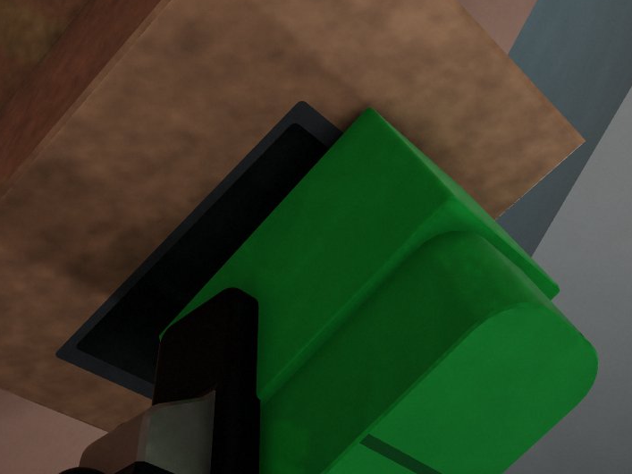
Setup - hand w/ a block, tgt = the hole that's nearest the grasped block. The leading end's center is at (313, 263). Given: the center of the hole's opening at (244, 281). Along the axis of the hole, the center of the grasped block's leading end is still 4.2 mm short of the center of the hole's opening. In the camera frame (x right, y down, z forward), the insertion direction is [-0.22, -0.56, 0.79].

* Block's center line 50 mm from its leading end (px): (406, 438)
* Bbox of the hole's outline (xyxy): [73, 120, 414, 408]
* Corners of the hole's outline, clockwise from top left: (294, 120), (414, 216), (205, 408), (73, 347)
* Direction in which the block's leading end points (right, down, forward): [-0.28, -0.48, 0.83]
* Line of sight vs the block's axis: 37°
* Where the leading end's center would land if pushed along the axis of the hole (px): (309, 250)
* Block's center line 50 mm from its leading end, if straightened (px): (387, 462)
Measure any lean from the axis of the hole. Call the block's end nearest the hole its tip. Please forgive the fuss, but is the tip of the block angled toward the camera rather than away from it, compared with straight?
No
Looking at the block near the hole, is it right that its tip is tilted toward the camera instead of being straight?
No
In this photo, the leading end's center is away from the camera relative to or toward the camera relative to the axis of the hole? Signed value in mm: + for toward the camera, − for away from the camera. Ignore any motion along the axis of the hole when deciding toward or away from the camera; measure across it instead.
2.8
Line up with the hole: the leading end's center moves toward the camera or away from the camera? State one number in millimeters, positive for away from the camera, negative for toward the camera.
2.8
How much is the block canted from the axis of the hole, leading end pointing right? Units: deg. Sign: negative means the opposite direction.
-4
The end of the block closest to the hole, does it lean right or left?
It leans left.
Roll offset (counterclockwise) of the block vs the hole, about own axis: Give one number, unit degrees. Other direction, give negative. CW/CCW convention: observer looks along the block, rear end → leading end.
0
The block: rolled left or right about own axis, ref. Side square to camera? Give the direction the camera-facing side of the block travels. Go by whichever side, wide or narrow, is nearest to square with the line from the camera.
Left
